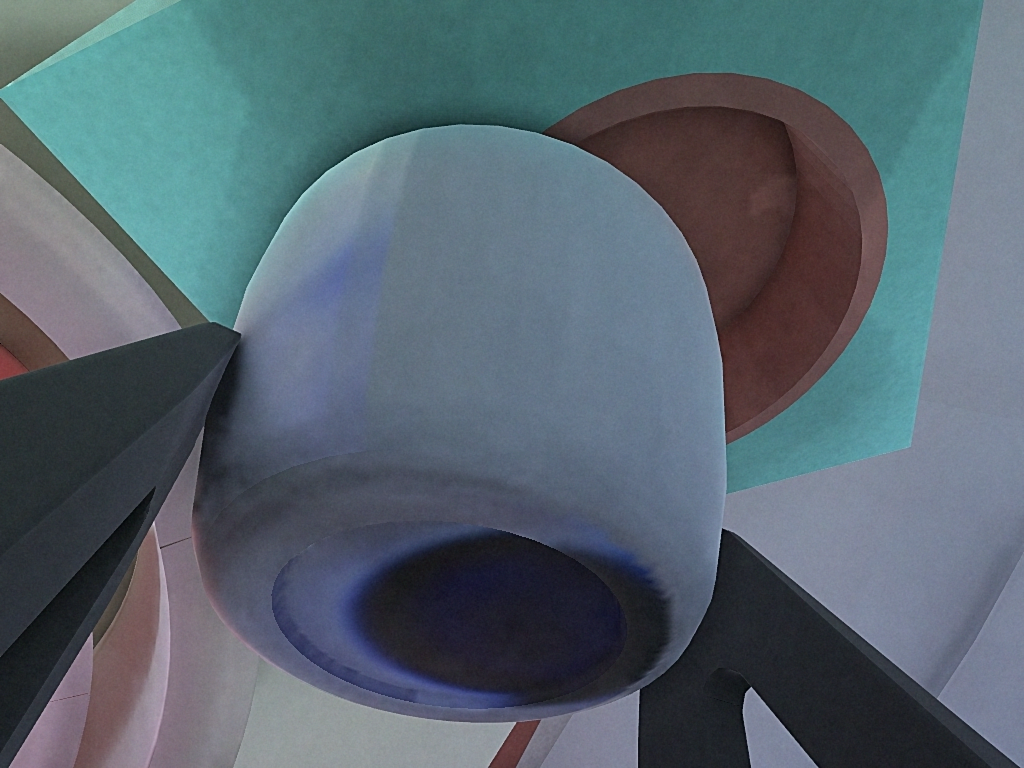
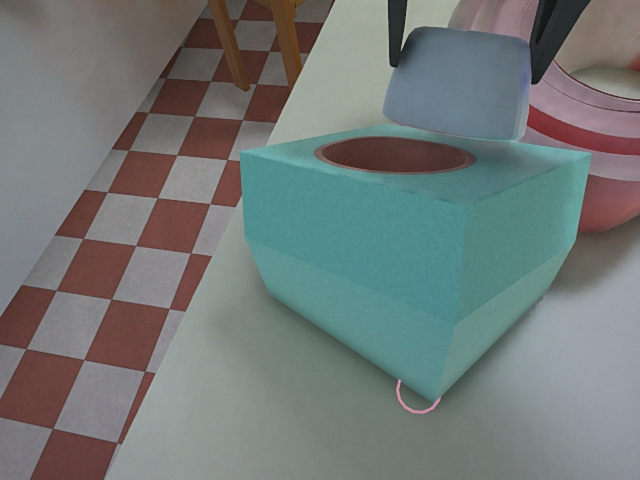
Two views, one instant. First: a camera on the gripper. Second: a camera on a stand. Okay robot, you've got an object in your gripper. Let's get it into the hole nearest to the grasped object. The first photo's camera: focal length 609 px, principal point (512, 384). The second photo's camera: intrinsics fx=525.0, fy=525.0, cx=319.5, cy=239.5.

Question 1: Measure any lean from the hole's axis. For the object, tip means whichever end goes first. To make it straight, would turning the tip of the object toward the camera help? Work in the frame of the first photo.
Yes
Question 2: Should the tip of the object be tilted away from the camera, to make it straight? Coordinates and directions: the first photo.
No
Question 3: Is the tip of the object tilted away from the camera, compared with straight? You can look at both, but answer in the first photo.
Yes
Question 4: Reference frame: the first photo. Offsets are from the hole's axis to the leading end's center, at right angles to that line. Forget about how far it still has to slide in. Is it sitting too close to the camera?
Yes
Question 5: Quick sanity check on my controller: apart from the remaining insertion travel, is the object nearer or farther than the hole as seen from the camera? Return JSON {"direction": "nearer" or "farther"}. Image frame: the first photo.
{"direction": "nearer"}
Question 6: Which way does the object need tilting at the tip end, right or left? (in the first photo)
Left
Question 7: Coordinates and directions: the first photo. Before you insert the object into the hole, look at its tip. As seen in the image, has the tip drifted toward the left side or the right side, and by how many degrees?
The right side, 6 degrees
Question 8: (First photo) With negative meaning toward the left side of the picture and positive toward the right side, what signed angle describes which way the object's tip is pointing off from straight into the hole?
+6°
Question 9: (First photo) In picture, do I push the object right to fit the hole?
Yes
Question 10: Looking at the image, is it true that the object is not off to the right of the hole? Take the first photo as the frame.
Yes
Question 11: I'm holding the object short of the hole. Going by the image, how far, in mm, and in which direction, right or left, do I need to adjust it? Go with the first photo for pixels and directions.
26 mm, right
